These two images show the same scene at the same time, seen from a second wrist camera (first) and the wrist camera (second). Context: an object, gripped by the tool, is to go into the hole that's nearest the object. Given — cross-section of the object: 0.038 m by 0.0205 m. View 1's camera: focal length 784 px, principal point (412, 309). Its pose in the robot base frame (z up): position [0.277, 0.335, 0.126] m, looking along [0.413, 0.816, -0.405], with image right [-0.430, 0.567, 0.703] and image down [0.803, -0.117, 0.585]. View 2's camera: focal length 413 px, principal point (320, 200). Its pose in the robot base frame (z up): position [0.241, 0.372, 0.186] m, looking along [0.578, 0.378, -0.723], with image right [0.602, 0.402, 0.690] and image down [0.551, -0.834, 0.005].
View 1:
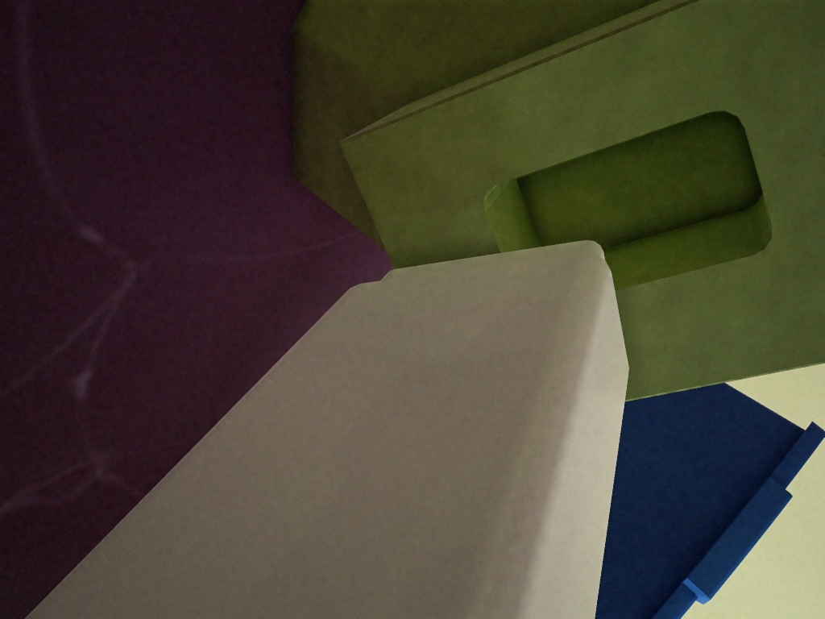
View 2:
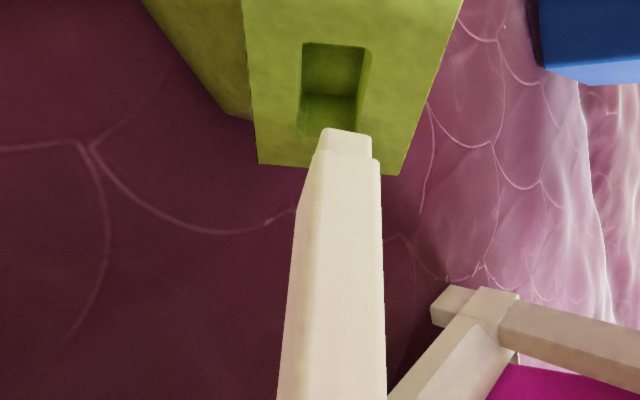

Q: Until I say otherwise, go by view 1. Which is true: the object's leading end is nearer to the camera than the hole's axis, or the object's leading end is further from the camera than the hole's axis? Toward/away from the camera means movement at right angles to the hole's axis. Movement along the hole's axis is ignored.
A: further

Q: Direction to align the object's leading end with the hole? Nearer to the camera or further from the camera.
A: nearer

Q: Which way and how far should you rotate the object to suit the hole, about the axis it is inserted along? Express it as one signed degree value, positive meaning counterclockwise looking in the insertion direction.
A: +8°

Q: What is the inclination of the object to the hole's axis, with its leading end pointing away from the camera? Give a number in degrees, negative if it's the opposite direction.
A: 1

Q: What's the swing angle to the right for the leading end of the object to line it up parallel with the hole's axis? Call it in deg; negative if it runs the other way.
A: 1

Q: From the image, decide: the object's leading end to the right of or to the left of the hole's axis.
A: left
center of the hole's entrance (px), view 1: (620, 218)
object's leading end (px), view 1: (497, 305)
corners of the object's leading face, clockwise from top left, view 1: (381, 271), (600, 237), (620, 342), (408, 363)
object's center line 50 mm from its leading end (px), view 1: (387, 513)
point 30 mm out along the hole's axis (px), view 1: (596, 295)
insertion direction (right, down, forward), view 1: [0.32, -0.40, 0.86]
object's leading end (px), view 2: (335, 164)
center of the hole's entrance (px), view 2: (330, 97)
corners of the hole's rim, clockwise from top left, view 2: (296, 41), (374, 48), (355, 140), (295, 135)
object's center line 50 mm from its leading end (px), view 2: (329, 303)
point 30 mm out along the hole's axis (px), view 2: (324, 171)
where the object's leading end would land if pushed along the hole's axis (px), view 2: (337, 137)
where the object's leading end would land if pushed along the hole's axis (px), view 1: (514, 275)
